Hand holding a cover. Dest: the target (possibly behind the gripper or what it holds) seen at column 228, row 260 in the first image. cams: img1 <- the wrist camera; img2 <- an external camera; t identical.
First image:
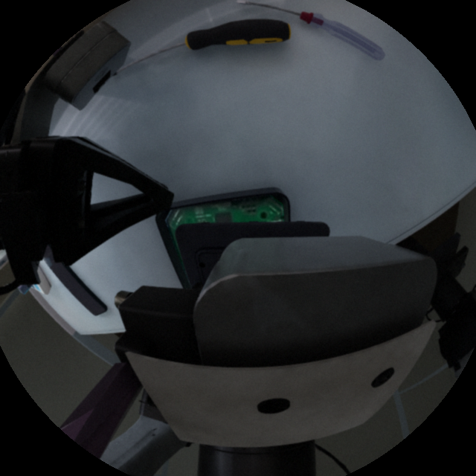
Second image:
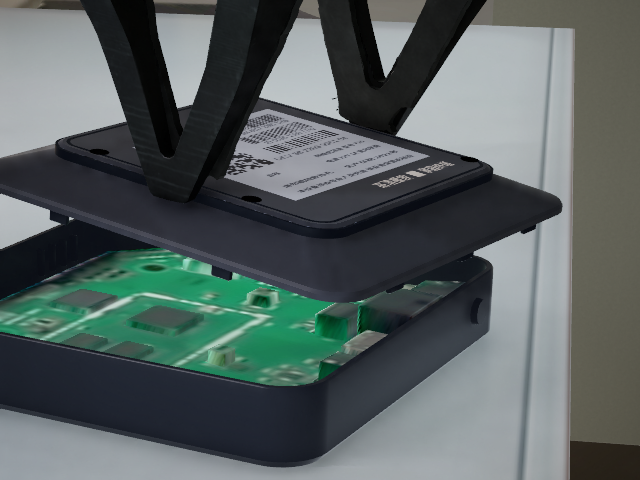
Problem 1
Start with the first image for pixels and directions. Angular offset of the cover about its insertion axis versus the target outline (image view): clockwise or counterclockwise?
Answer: clockwise
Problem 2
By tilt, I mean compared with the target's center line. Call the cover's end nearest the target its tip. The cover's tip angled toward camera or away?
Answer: toward
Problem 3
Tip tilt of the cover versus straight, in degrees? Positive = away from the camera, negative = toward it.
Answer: -6°
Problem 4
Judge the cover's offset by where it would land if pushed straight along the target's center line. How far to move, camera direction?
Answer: 4.4 mm toward the camera.
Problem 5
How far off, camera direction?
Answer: 4.4 mm too far from the camera.
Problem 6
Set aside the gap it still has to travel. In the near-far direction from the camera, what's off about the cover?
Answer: It's too far from the camera.
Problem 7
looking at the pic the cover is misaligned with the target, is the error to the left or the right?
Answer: to the right
